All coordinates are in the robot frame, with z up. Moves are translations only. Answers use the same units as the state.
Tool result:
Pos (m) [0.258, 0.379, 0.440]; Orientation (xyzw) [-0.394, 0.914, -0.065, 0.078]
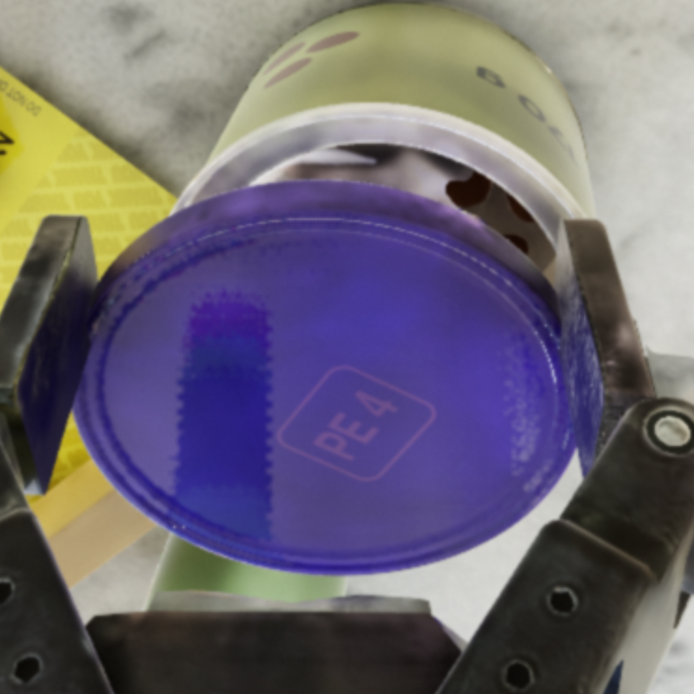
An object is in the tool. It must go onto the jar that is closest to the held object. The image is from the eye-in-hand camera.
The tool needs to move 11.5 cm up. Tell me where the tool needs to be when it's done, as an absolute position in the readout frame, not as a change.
[0.258, 0.379, 0.555]
